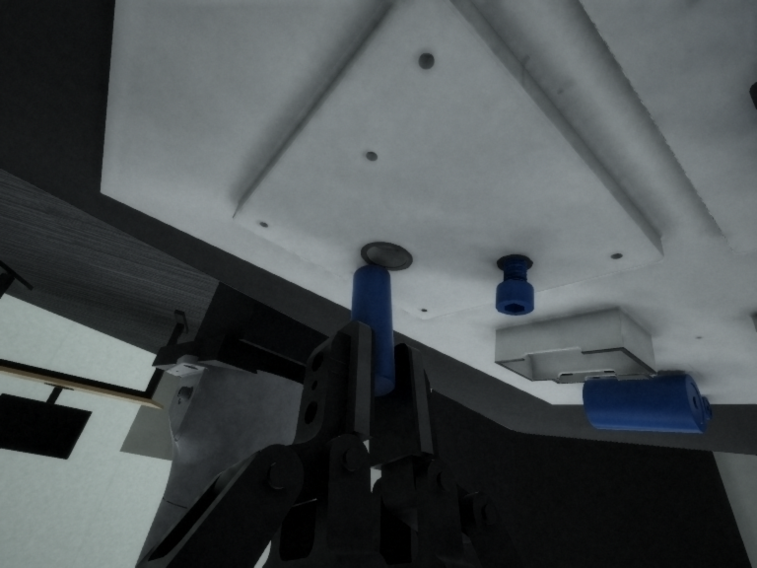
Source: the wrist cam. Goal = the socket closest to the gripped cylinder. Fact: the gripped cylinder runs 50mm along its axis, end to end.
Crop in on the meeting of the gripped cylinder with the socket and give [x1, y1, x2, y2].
[300, 210, 460, 370]
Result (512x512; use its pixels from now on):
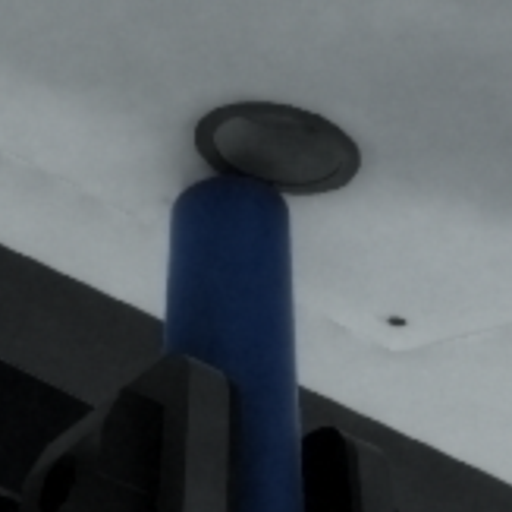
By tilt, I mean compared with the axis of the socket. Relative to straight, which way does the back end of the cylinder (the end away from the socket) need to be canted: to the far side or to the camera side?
Far side
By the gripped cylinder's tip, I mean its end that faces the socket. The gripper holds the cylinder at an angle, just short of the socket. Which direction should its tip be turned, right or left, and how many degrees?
Right, 10 degrees
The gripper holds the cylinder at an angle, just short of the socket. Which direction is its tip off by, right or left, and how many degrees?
Left, 10 degrees
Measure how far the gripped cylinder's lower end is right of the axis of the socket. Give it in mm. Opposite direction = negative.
-4.2
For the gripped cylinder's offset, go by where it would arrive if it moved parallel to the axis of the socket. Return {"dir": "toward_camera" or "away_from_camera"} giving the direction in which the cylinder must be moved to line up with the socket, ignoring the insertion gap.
{"dir": "toward_camera"}
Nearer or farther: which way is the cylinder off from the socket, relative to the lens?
Farther
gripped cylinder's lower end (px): (230, 215)
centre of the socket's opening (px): (276, 151)
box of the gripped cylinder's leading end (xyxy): [170, 172, 289, 255]
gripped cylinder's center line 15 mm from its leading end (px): (230, 302)
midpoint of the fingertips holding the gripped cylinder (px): (228, 491)
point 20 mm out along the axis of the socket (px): (248, 292)
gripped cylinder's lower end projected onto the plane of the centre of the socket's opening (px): (237, 181)
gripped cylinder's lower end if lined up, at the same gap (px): (269, 186)
